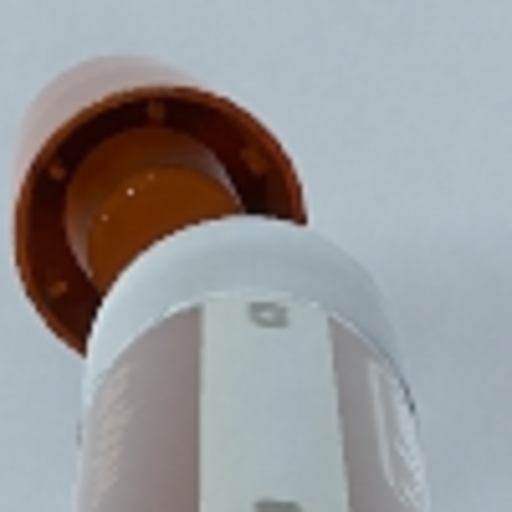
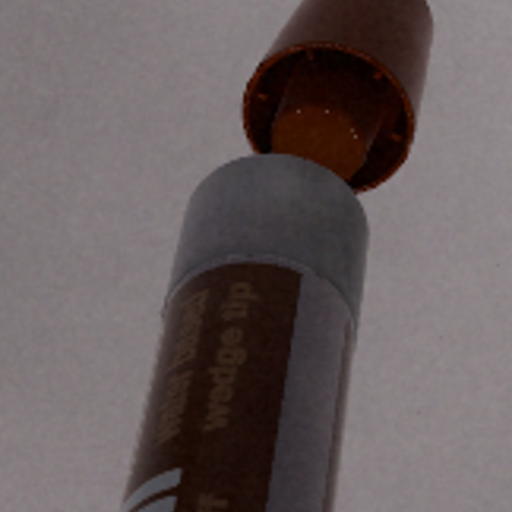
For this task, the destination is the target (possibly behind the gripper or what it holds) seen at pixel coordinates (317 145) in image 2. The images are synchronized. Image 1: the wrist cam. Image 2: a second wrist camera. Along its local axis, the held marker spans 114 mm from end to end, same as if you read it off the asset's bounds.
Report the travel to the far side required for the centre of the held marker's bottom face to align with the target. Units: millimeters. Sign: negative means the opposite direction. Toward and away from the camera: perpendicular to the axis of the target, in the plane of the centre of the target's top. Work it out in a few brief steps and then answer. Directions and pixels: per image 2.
Image 2: leading end at (276, 229), target at (317, 145)
Image 1: leading end at (246, 371), target at (170, 250)
Let g be the gap along the axis, d the offset away from image 2's camera, and s the offset to the right in image 2
s ≈ -0.6 mm
In image 2 it looks 8.7 mm out along the axis: 0.52 g + 0.86 d = 8.7
In image 1 it looks 7.8 mm out along the axis: 0.23 g - 0.97 d - 0.06 s = 7.8
Solving: g = 21.5 mm, d = -2.9 mm
Answer: 2.9

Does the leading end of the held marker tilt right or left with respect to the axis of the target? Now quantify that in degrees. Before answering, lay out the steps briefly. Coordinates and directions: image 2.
Leading end at (276, 229)
30 mm back along its center line: (241, 430)
If it were straight, that would be at (202, 408)
The difference has a component of 44.1 px right
At about 11.85 px/mm, that's 44.1 / 11.85 = 3.7 mm
Its back end leans asin(3.7 / 30) = 7° that way, so its leading end points left
Answer: 7 degrees left
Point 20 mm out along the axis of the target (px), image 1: (211, 325)
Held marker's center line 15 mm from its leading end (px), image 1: (248, 449)
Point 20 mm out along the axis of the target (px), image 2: (276, 246)
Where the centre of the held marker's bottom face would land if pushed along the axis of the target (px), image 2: (320, 121)
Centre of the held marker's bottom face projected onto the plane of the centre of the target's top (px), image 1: (199, 286)

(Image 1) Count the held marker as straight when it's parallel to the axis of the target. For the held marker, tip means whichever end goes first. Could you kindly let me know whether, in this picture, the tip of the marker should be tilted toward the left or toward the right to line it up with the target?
The tip should be tilted toward the left.

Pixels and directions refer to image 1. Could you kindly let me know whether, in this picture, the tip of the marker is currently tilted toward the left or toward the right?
The tip is tilted toward the right.
